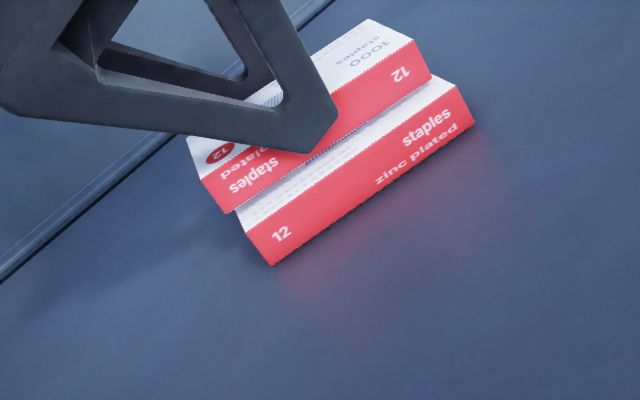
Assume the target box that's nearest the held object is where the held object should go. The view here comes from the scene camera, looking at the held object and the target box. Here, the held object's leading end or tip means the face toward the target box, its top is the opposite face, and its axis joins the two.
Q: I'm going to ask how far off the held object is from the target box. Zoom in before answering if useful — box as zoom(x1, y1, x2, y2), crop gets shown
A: zoom(110, 0, 490, 380)
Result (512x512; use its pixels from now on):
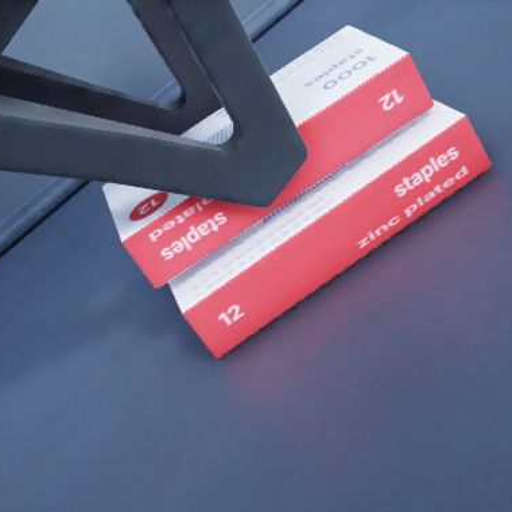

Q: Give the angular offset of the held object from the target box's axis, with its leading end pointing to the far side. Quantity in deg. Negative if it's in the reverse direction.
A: +1

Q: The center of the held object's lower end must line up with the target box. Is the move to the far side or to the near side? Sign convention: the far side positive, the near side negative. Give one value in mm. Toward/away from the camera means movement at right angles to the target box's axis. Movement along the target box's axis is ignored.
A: -8.9

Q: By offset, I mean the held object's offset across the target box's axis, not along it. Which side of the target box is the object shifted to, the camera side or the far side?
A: The far side, 8.9 mm.

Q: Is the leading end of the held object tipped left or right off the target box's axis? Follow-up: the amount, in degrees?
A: left, 1 deg

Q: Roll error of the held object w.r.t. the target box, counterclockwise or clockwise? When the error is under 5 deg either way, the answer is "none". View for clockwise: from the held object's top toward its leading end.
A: none

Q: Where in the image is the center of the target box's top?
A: (297, 187)

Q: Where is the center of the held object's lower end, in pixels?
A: (273, 172)

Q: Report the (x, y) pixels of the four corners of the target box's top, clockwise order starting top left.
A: (150, 250), (397, 80), (468, 113), (179, 313)

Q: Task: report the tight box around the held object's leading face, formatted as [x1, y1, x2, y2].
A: [132, 71, 436, 290]

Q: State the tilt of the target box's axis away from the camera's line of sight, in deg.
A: 68 deg

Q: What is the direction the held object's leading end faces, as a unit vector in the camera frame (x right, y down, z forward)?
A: [0.48, 0.75, 0.46]

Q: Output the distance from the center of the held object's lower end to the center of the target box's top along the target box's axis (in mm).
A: 2.4 mm

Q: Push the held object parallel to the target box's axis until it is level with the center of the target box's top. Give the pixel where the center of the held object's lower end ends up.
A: (278, 180)
